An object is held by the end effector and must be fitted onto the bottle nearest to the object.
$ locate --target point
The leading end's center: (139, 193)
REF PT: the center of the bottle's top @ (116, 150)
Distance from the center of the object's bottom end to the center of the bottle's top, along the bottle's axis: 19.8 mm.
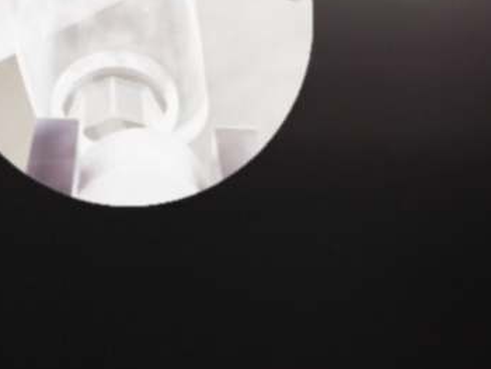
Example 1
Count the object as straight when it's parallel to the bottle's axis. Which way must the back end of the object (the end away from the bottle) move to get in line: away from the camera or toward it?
Away from the camera
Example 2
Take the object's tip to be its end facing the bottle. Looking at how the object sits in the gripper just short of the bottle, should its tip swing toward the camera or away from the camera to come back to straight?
Its tip should swing 19° toward the camera.
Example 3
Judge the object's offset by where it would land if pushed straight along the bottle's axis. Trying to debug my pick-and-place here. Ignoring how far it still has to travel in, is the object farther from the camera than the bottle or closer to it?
Closer
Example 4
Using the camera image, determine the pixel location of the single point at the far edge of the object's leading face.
(141, 257)
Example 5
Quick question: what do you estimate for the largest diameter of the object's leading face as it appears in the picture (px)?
139 px
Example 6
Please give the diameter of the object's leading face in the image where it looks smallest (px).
129 px
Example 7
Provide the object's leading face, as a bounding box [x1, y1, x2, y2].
[69, 127, 208, 257]
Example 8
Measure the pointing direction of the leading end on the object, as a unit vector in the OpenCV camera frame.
[0.00, -0.35, 0.94]
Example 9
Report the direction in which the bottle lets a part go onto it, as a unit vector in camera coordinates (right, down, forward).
[-0.02, -0.63, 0.77]
